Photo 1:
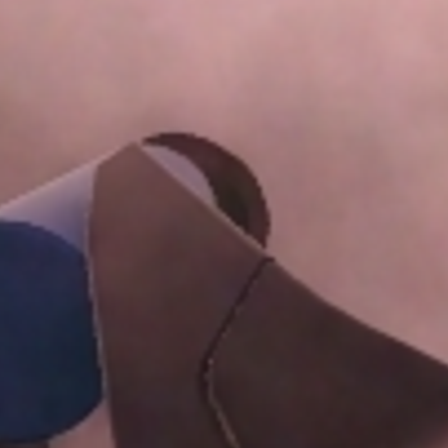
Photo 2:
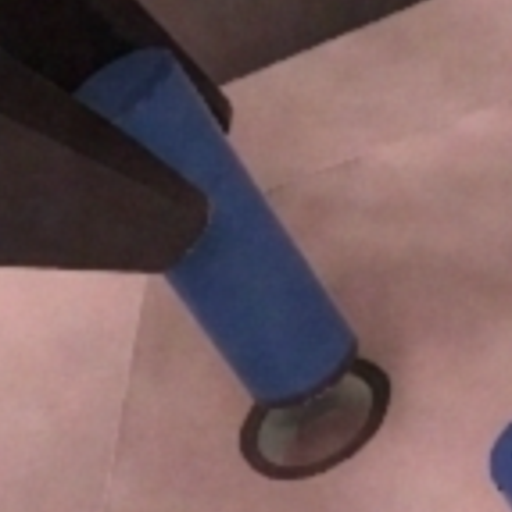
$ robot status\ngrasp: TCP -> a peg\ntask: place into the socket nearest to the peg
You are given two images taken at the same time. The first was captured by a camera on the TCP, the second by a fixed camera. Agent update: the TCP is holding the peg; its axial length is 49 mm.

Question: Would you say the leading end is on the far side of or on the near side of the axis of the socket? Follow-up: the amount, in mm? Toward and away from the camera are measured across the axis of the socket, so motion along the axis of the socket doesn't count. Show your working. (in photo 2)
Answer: Leading end at [303, 367], socket at [312, 417]
Gap along the axis ≈ 9.0 mm
Pushed straight in, it lands at [333, 408]
Its miss has a component of 4.0 px to the near side
Scale that way ≈ 4.81 px/mm
Offset = 4.0 / 4.81 = 0.8 mm
Answer: 0.8 mm to the near side
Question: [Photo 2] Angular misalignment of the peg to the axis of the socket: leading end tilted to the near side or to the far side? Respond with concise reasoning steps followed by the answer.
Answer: Leading end at [303, 367]
30 mm back along its center line: [193, 206]
If it were straight, that would be at [195, 216]
The difference has a component of 9.5 px to the far side
At about 4.31 px/mm, that's 9.5 / 4.31 = 2.2 mm
Its back end leans asin(2.2 / 30) = 4° that way, so its leading end points to the near side
Answer: Near side
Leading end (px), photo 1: [145, 216]
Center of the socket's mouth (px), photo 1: [176, 227]
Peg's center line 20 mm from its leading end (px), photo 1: [102, 252]
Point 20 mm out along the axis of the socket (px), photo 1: [152, 251]
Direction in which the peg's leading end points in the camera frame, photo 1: [0.20, -0.13, 0.97]
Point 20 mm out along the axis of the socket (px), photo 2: [244, 325]
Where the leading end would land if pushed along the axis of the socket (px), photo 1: [157, 208]
